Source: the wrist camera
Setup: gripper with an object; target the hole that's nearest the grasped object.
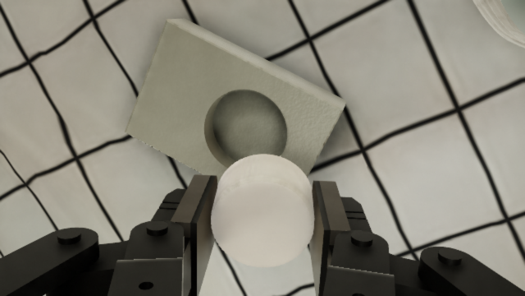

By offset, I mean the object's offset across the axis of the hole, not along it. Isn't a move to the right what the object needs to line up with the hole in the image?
No

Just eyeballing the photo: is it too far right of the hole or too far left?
It's too far right.

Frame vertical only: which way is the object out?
Toward the bottom

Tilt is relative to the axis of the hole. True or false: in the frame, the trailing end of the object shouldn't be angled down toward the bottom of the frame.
True

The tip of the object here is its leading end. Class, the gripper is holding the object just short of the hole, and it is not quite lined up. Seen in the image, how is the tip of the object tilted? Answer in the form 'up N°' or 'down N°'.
up 6°

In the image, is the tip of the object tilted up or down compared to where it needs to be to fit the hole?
up

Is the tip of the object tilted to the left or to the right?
The tip is tilted to the left.

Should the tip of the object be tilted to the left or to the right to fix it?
The tip should be tilted to the right.
